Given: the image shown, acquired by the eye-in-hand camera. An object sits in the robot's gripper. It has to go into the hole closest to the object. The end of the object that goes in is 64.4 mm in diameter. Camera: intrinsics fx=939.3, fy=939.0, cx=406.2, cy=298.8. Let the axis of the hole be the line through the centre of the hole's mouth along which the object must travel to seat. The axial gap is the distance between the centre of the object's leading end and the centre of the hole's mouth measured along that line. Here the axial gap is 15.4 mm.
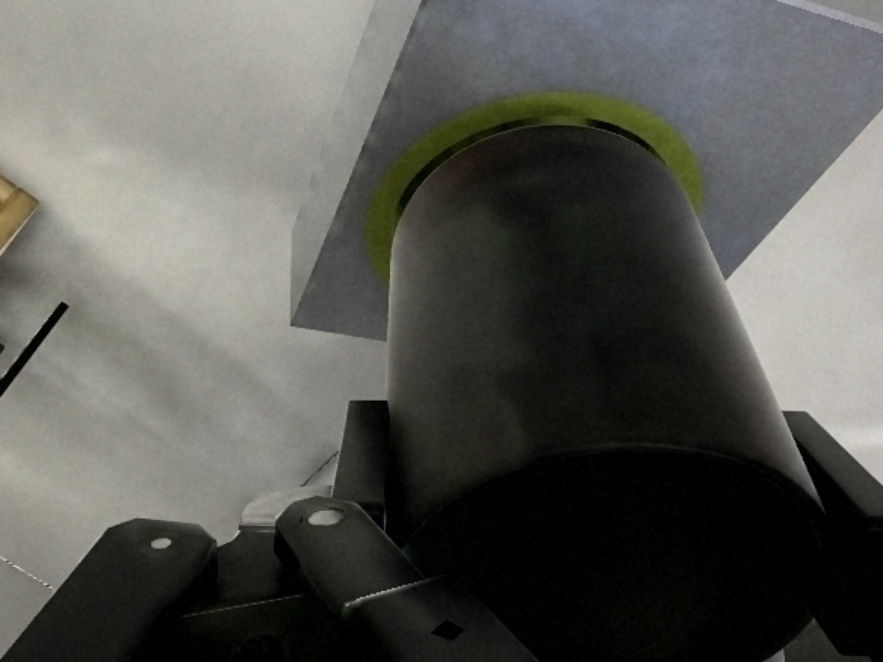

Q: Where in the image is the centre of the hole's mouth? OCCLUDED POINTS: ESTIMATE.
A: (532, 228)
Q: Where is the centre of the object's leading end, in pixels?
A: (540, 254)
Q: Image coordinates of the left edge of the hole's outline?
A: (394, 257)
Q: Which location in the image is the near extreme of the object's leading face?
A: (514, 124)
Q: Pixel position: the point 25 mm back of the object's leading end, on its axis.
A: (554, 331)
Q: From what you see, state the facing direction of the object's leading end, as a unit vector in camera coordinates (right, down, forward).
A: [0.00, -0.63, 0.78]
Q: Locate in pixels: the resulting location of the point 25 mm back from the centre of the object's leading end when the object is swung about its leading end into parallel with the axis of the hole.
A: (560, 349)
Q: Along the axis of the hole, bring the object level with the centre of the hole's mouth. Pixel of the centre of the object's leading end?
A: (530, 203)
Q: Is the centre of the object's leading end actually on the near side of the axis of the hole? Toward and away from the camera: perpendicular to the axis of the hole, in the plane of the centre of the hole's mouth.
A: yes
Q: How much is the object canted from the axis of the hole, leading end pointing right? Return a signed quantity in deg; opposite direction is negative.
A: 1
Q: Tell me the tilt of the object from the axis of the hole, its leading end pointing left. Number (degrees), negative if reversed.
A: -1
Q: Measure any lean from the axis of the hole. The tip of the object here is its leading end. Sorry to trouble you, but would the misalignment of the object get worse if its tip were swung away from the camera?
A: Yes
